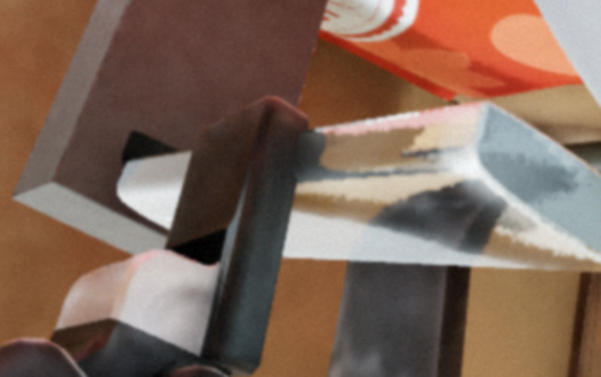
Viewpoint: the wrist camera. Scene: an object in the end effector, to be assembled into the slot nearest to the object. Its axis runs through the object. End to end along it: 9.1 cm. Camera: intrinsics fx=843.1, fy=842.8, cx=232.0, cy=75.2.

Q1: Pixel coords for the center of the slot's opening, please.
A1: [183, 178]

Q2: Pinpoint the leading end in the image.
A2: [182, 209]

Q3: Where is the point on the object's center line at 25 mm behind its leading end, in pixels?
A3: [249, 207]

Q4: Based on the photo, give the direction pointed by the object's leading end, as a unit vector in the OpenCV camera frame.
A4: [-0.52, 0.15, 0.84]

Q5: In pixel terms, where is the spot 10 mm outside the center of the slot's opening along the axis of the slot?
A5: [207, 171]

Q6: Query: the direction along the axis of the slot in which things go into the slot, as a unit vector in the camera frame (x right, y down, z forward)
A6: [-0.55, 0.25, 0.80]

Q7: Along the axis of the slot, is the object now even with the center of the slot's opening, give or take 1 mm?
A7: no

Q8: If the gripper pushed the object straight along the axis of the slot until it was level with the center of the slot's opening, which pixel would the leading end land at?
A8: [149, 217]

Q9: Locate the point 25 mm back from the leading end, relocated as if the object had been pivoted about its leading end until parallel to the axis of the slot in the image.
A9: [253, 193]

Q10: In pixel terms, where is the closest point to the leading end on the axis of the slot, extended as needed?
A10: [218, 168]

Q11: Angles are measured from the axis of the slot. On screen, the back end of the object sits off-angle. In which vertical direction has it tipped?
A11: Down

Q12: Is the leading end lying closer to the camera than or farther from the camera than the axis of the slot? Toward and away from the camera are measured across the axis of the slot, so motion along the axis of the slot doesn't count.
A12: closer

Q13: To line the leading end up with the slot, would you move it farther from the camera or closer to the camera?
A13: farther

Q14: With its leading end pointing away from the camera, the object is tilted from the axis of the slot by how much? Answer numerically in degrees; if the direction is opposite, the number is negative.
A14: 3

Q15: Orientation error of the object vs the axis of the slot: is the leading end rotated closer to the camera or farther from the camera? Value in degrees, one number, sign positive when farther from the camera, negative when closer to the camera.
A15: 3

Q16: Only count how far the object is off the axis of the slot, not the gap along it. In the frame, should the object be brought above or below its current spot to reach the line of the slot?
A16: Above

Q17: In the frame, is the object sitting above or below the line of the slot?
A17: Below
